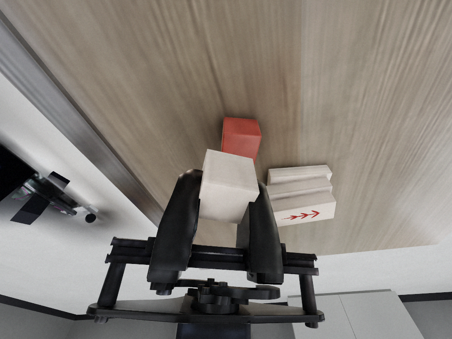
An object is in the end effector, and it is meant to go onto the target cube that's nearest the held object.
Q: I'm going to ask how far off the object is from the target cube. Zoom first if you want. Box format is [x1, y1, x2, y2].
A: [170, 110, 300, 240]
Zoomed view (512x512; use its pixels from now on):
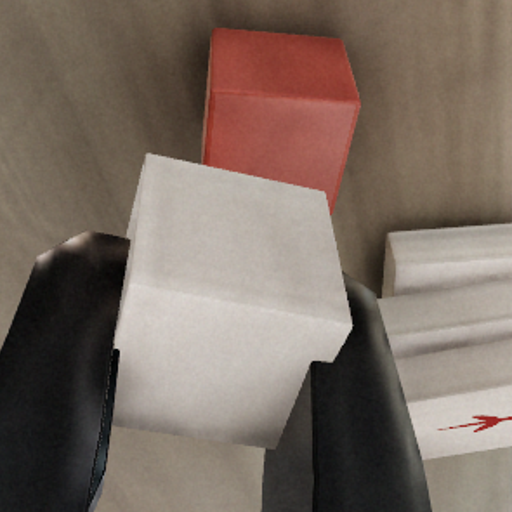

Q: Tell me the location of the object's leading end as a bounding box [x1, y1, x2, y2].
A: [114, 151, 326, 313]

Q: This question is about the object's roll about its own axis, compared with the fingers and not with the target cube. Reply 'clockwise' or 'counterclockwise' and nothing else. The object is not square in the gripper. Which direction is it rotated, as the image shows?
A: clockwise

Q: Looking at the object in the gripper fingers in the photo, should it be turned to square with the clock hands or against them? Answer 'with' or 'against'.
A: against

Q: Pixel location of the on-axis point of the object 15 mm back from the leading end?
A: [214, 305]

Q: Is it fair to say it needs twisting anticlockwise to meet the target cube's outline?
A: Yes

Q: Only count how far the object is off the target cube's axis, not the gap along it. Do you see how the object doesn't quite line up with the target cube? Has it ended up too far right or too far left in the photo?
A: It's ended up too far left.

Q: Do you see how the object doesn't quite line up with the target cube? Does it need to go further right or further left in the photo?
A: It needs to go further right.

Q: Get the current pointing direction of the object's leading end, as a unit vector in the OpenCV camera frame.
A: [-0.01, -0.64, 0.77]

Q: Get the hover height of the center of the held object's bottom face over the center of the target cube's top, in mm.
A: 30.0

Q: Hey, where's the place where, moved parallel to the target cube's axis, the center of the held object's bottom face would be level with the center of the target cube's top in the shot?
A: [215, 139]

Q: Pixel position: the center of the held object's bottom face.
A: [214, 240]

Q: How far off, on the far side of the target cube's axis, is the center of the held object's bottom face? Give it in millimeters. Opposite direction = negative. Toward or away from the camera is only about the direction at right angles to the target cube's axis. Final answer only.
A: -5.3

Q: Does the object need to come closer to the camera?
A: No.

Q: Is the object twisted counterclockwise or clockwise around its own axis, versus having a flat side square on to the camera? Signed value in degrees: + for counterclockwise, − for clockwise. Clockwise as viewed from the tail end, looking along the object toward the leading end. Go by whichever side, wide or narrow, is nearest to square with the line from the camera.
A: -14.9

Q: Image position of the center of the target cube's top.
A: [276, 158]
